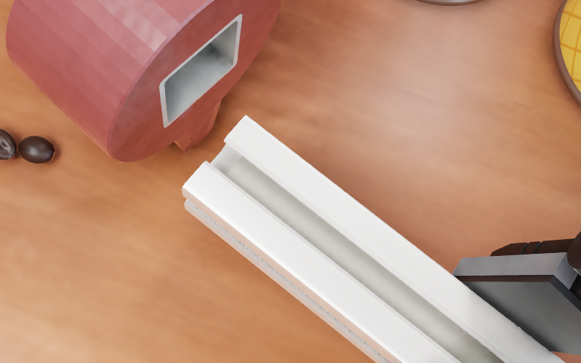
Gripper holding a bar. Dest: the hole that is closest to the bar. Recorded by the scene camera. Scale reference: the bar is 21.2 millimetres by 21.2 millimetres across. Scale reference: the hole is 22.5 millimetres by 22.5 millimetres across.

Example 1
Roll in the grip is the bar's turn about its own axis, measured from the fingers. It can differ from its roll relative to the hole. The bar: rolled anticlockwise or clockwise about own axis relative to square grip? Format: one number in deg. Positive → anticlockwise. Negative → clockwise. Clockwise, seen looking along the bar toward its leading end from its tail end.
2
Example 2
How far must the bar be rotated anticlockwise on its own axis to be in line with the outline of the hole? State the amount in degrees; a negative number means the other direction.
-3
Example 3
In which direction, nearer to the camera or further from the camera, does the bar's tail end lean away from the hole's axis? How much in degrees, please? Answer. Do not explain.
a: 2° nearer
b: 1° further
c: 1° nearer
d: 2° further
d
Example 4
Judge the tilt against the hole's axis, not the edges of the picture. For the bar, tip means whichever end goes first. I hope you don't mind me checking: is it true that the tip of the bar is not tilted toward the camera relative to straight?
No
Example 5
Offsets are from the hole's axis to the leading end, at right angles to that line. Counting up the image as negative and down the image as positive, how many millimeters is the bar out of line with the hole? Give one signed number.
+13.3 mm
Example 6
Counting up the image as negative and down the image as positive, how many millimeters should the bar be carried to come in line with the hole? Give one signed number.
-13.3 mm
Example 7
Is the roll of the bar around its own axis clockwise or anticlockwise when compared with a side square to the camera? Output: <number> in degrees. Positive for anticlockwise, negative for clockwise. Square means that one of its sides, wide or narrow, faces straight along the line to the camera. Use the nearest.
-13
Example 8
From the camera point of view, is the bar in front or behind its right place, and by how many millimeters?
In front, 1.5 mm
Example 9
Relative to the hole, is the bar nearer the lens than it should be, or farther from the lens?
Nearer
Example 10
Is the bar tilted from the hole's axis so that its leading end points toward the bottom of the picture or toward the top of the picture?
down
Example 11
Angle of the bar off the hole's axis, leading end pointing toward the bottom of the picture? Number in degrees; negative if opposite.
4
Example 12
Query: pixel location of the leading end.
(214, 163)
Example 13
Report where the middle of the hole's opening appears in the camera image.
(201, 73)
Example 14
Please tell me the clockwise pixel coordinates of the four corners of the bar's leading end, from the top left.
(246, 113), (243, 143), (185, 210), (181, 187)
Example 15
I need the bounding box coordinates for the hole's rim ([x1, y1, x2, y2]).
[164, 18, 238, 123]
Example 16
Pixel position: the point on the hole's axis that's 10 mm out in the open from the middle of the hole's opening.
(233, 101)
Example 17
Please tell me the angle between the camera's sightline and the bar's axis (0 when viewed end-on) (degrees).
80
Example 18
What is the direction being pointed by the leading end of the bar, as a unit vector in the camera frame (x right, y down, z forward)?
[-0.79, -0.61, 0.11]
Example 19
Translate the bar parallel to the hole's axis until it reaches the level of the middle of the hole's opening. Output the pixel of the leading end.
(160, 114)
